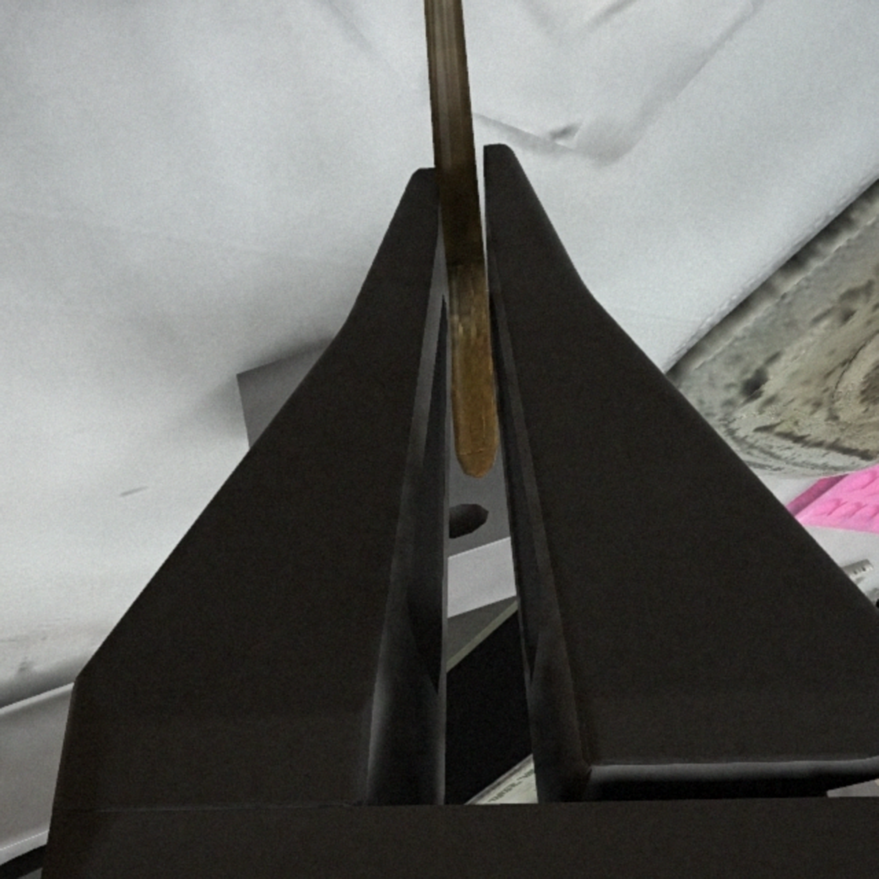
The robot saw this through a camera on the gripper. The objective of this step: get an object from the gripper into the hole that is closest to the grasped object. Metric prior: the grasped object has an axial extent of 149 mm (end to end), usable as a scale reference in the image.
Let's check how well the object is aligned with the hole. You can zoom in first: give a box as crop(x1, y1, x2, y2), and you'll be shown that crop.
crop(380, 350, 610, 580)
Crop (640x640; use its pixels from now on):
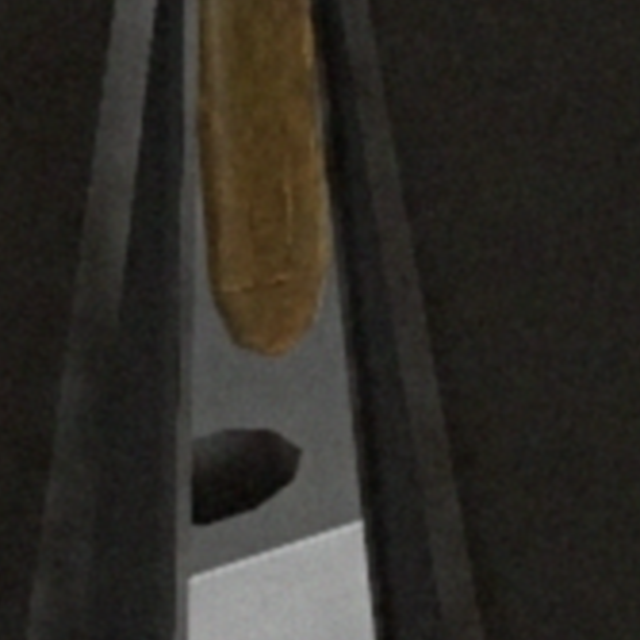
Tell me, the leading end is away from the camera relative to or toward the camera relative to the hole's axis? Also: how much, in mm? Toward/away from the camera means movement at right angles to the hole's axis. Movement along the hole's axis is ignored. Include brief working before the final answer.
Leading end at (274, 345), hole at (217, 476)
Gap along the axis ≈ 22.2 mm
Pushed straight in, it lands at (313, 488)
Its miss has a component of 40.4 px toward the camera
Scale that way ≈ 11.88 px/mm
Offset = 40.4 / 11.88 = 3.4 mm
So: toward, 3.4 mm
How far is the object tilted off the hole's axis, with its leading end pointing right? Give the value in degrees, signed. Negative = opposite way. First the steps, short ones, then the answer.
Leading end at (274, 345)
30 mm back along its center line: (255, 82)
If it were straight, that would be at (204, 90)
The difference has a component of 50.3 px right
At about 17.66 px/mm, that's 50.3 / 17.66 = 2.8 mm
Its tail end leans asin(2.8 / 30) = 5° that way, so its leading end points left
So: -5
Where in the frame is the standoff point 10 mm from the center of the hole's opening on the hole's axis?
(196, 416)
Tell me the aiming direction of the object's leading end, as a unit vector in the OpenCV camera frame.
[0.08, 0.53, 0.84]
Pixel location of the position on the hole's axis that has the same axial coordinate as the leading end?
(167, 333)
